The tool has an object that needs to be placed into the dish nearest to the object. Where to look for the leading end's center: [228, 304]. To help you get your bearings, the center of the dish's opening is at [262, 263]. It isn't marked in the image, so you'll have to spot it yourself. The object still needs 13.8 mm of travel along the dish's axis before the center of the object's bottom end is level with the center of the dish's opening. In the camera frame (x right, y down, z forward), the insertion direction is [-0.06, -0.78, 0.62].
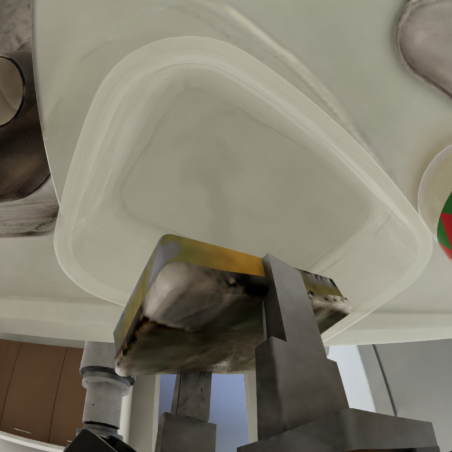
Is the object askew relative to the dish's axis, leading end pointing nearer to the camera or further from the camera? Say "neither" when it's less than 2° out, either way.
Nearer
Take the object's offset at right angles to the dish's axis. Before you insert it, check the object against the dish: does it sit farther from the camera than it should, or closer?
Farther
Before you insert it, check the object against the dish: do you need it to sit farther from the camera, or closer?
Closer
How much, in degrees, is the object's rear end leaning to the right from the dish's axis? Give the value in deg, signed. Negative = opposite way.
13
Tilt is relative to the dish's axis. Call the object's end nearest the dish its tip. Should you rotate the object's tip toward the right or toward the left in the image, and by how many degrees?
Toward the right, 13°
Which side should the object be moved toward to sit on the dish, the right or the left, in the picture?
right
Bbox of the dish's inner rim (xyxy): [65, 57, 421, 347]
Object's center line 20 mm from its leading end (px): [241, 343]
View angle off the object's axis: 60°
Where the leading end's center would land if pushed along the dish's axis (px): [226, 281]
